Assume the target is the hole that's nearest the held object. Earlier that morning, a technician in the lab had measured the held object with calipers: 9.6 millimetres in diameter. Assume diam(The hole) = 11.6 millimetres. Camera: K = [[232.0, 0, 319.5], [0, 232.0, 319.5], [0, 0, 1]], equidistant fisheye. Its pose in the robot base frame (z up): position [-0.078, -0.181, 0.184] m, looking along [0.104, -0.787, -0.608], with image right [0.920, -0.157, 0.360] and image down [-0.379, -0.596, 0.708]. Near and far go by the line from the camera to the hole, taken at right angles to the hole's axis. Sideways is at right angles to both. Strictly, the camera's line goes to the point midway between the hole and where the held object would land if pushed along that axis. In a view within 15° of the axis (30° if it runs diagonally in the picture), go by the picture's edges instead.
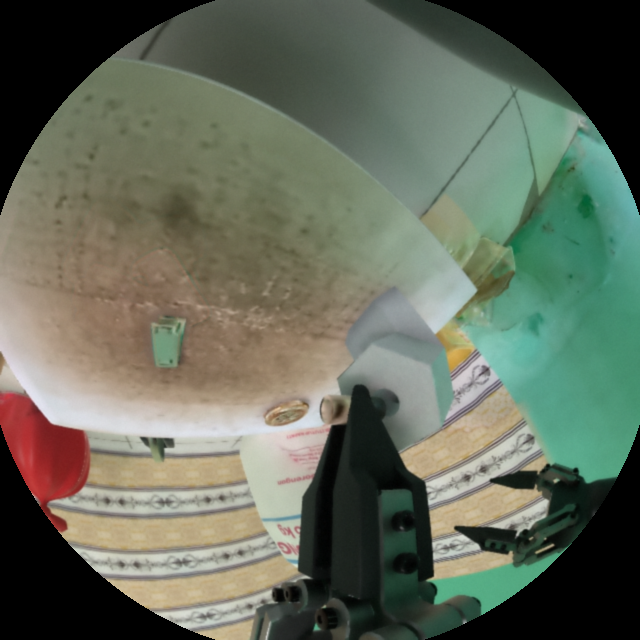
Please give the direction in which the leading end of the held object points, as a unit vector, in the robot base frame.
[0.79, -0.57, 0.22]

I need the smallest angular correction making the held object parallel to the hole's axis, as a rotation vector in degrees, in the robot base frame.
[19, 24, -6]

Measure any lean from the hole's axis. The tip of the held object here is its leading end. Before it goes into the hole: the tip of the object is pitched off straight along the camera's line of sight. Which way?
Toward the lens

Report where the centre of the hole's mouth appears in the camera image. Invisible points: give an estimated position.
[385, 402]

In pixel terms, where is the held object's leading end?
[377, 409]

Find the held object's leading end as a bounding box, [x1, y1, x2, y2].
[369, 396, 386, 422]

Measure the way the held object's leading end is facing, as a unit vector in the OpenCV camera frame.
[0.90, 0.20, 0.40]

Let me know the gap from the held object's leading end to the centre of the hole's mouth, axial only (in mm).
5.9 mm

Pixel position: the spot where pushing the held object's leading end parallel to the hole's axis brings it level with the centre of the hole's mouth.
[384, 403]

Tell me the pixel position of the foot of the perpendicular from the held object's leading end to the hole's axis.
[378, 409]

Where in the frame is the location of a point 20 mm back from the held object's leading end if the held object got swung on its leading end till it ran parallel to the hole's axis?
[346, 437]
